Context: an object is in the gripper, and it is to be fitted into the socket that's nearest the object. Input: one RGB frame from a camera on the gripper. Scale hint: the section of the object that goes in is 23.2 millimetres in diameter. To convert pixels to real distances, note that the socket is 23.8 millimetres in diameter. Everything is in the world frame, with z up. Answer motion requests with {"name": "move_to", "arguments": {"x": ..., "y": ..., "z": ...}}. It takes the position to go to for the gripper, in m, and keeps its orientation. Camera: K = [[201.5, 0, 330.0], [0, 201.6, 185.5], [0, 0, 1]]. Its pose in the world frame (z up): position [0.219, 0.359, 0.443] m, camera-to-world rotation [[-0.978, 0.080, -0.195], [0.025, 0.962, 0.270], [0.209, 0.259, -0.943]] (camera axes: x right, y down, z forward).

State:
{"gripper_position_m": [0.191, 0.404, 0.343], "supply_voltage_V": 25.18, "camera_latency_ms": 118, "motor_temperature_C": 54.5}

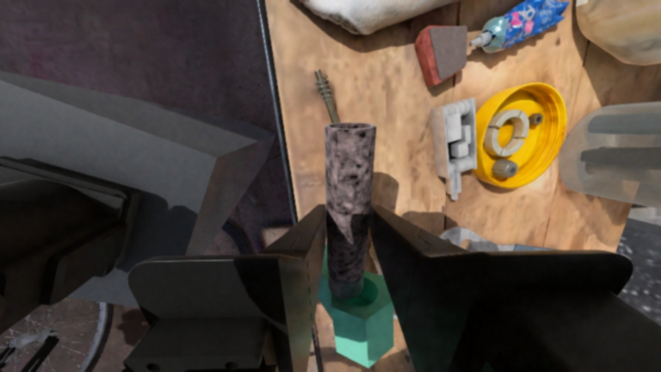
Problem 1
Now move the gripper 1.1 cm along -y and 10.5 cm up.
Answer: {"name": "move_to", "arguments": {"x": 0.191, "y": 0.393, "z": 0.448}}
